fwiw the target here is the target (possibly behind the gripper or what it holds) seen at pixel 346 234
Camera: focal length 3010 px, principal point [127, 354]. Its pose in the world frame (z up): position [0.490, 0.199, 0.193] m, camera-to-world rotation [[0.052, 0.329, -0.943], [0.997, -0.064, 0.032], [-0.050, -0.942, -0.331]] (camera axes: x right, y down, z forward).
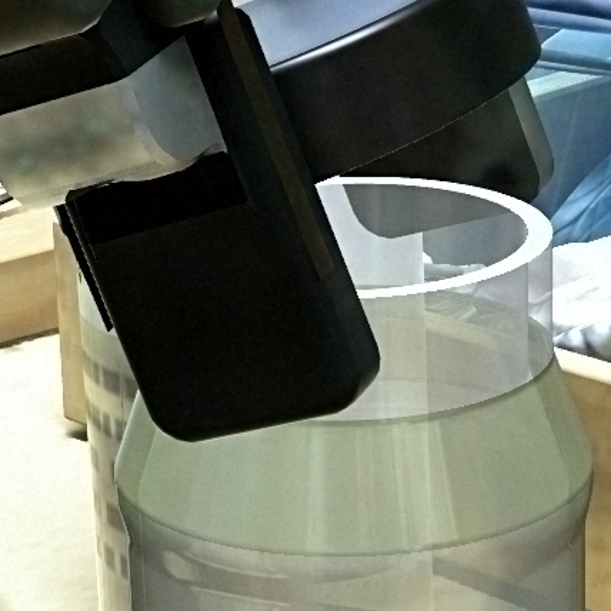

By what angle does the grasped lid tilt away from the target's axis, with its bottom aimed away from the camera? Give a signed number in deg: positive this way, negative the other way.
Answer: -5

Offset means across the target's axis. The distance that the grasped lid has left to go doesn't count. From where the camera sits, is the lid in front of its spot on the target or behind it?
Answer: behind

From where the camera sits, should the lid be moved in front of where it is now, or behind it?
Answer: in front

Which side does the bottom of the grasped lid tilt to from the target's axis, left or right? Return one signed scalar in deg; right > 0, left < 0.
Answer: 19

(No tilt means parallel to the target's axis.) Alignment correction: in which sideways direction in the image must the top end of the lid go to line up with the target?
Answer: Right

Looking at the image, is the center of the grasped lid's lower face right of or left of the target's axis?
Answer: Left

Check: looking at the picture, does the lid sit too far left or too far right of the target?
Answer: Too far left

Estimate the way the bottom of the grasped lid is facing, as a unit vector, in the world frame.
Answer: [0.11, 0.31, -0.94]

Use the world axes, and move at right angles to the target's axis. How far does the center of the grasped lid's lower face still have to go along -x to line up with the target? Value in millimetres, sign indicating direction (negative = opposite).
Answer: -2.2

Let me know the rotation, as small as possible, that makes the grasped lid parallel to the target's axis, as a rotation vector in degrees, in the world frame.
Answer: [-18, 6, 0]

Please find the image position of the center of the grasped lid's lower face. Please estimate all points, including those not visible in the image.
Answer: [300, 139]

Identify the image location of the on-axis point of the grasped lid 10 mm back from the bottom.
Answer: [263, 44]

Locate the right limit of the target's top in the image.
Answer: [555, 227]

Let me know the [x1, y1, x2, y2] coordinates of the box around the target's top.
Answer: [142, 176, 551, 298]

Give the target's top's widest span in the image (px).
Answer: 410 px

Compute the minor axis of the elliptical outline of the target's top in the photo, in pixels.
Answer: 121 px

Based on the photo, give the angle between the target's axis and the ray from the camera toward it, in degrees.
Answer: 73°

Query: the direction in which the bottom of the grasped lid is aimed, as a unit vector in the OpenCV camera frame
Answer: [0.36, 0.91, 0.22]

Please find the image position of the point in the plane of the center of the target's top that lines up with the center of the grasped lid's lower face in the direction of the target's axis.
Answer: [303, 230]

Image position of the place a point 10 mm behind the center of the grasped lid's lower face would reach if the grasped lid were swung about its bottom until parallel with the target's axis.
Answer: [296, 39]

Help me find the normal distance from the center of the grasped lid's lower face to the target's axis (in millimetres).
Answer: 4.6 mm
